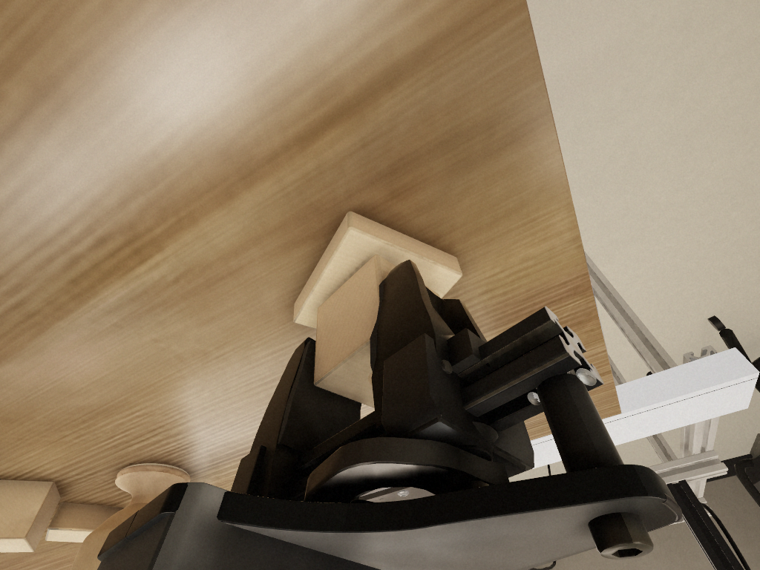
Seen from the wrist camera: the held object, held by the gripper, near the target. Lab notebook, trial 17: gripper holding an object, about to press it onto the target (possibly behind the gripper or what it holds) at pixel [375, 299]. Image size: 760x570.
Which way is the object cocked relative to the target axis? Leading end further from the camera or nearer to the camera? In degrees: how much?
0°
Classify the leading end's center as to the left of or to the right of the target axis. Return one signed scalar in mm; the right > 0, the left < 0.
1
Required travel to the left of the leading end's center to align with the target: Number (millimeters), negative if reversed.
1
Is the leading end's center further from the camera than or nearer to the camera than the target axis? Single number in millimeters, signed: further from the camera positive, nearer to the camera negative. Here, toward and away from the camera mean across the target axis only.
-2
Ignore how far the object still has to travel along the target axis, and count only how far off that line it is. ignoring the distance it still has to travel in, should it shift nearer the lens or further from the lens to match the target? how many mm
further from the lens, 2 mm
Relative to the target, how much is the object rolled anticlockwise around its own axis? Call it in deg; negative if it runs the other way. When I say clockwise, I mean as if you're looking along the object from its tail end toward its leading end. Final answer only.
-12
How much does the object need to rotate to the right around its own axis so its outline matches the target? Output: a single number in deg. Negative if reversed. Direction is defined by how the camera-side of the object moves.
-12
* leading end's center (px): (378, 301)
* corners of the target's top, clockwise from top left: (349, 226), (465, 274), (393, 352), (291, 323)
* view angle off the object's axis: 46°
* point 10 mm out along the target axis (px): (377, 321)
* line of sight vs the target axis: 46°
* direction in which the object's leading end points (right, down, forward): [-0.09, -0.68, 0.73]
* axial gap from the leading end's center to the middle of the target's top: 3 mm
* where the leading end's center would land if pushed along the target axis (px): (377, 295)
